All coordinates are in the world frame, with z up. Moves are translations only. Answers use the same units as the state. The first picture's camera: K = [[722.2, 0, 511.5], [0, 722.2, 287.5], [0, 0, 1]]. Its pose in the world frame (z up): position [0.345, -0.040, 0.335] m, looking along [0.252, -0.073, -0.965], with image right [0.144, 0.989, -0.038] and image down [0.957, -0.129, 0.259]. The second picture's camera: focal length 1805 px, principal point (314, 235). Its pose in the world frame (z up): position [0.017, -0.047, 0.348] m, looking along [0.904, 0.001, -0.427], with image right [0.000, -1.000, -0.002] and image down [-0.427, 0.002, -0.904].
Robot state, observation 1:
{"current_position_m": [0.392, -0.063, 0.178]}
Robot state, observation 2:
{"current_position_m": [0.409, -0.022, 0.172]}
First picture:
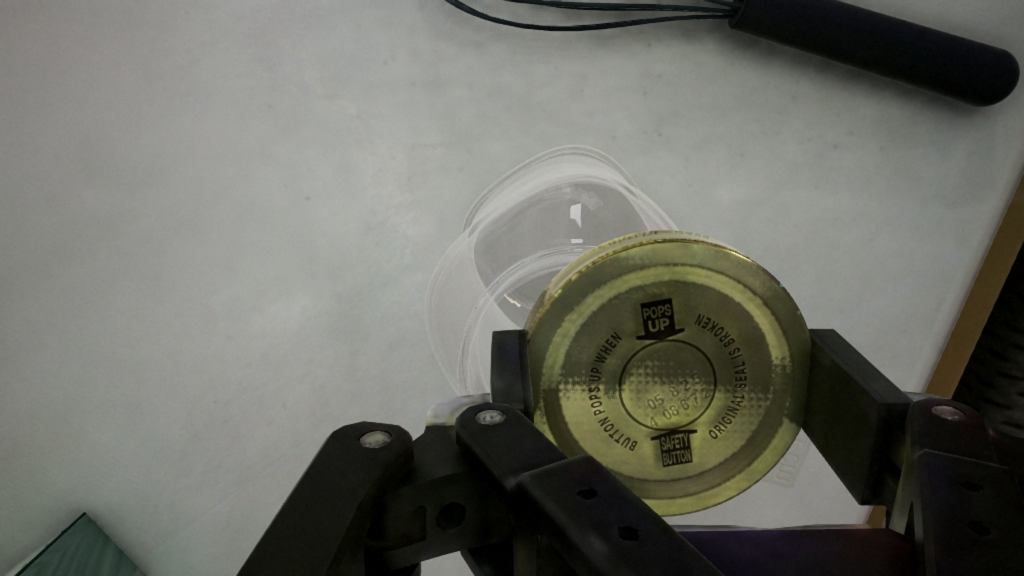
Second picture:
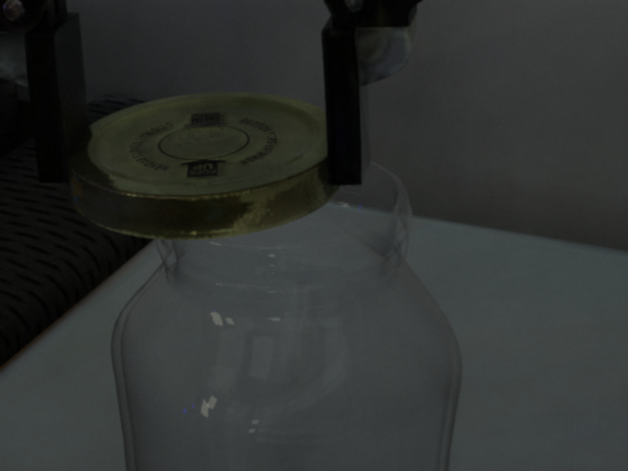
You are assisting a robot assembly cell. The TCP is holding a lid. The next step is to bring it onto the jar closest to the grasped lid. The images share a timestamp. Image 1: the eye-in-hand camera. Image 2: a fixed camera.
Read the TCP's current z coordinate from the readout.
0.172 m
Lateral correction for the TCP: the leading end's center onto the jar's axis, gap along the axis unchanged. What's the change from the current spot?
[0.002, -0.017, 0.000]
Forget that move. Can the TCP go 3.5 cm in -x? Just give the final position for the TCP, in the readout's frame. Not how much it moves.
[0.374, -0.022, 0.172]
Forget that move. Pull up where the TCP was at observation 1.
[0.392, -0.063, 0.178]
